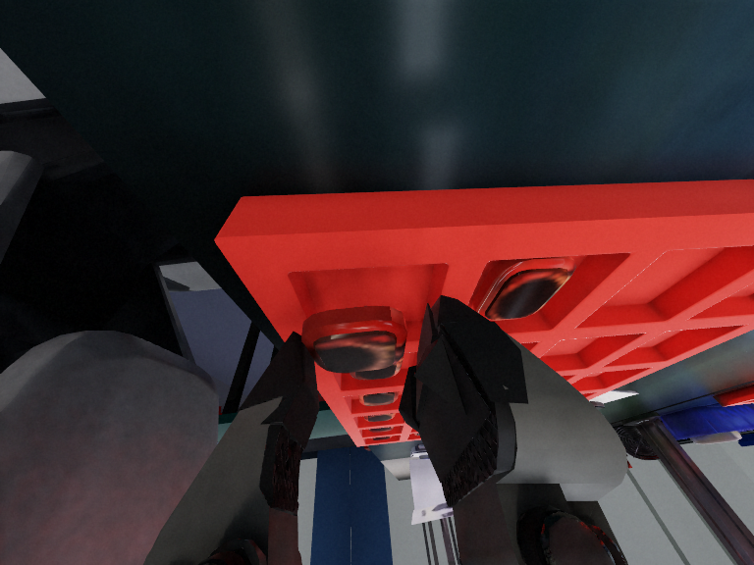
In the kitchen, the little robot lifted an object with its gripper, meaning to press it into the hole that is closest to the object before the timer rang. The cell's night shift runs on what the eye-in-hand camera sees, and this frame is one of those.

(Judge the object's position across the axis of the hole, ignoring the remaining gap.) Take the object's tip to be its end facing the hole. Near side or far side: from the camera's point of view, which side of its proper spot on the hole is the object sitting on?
Near side
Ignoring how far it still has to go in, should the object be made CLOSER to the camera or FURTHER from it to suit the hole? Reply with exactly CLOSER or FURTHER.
FURTHER
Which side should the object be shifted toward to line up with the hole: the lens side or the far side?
the far side
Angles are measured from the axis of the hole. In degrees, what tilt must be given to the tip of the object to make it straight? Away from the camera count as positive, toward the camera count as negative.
+4°
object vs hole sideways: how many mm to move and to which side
6 mm, right
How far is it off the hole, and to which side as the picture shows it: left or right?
6 mm to the left
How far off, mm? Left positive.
6 mm
